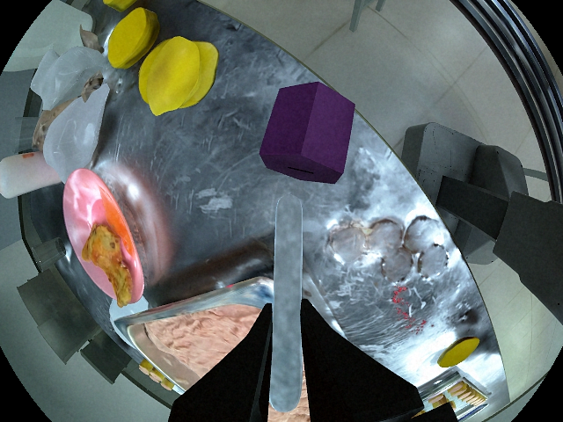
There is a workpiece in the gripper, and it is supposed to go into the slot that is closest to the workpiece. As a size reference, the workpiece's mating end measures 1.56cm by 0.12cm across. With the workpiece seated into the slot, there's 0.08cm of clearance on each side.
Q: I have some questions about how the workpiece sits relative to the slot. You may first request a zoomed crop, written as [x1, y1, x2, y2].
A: [200, 160, 370, 330]
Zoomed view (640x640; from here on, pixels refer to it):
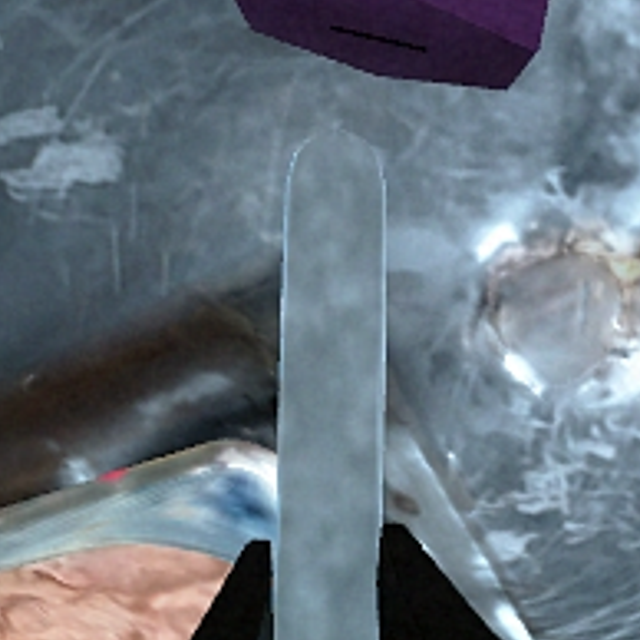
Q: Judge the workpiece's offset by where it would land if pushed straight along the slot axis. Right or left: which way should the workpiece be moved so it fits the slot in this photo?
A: right
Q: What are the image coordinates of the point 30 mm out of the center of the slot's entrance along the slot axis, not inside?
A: [334, 212]
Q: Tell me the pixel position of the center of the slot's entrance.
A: [378, 38]
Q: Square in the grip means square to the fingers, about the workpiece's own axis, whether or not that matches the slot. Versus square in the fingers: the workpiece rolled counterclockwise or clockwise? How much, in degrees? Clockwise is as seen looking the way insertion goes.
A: Counterclockwise, 2.3°
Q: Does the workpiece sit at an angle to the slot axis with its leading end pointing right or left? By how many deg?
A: Left, 12.6°
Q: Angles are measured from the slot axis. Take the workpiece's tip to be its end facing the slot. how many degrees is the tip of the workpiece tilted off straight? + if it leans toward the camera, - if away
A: -14.8°
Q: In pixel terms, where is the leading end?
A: [336, 130]
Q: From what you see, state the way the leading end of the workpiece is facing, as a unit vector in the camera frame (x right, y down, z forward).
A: [0.03, -0.95, 0.31]
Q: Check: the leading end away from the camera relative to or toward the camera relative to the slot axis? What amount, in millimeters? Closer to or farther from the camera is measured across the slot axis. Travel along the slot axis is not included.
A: Toward, 3 mm
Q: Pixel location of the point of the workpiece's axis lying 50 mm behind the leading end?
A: [330, 449]
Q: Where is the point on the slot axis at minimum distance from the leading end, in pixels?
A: [353, 137]
